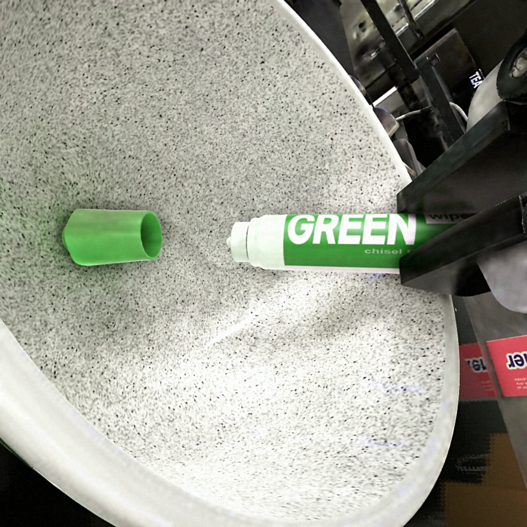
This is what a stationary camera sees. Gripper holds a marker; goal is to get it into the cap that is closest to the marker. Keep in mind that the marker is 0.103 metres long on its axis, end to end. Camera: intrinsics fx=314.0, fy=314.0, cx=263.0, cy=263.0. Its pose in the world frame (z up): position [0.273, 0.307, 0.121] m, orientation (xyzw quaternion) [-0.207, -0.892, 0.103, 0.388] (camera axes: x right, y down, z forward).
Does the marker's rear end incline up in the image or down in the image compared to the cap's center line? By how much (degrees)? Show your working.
Leading end at (226,242)
50 mm back along its center line: (382,243)
If it were straight, that would be at (378,236)
The difference has a component of 6.3 px down in the image
At about 3.2 px/mm, that's 6.3 / 3.2 = 2.0 mm
Its rear end leans asin(2.0 / 50) = 2° that way, so its leading end points up in the image
Answer: down, 2 deg
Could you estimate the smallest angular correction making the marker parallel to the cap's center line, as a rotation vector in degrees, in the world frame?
[0, -7, 4]
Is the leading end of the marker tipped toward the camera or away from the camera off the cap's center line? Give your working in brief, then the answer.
If it were straight, the marker would be seen about 77° from end-on
It's seen about 70° from end-on
Its rear end leans 77 - 70 = 7° toward the camera, so its leading end points away from the camera
Answer: away
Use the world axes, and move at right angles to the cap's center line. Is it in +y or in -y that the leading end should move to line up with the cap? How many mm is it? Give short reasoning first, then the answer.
Move down in the image ≈ -3.0 mm, along [0.20, 0.90, -0.38]
Move away from the camera ≈ -8.0 mm, along [-0.82, -0.06, -0.57]
y: -3.0 × 0.9 + -8.0 × -0.06 = -2.2 mm
Answer: -y, 2.2 mm
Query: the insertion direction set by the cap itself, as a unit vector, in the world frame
[0.54, -0.43, -0.73]
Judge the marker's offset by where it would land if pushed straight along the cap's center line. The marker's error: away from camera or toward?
Away from the camera.
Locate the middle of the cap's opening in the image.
(151,235)
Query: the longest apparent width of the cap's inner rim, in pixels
45 px
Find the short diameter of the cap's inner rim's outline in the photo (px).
20 px
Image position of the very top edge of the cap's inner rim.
(150,212)
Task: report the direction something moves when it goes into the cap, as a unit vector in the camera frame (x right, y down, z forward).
[-0.99, 0.03, 0.11]
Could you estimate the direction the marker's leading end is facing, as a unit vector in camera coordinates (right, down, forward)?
[-0.97, -0.03, 0.23]
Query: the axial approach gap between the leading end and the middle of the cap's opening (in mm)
22.7 mm
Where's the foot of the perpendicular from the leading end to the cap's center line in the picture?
(220,232)
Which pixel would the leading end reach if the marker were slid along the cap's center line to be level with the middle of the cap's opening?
(162,244)
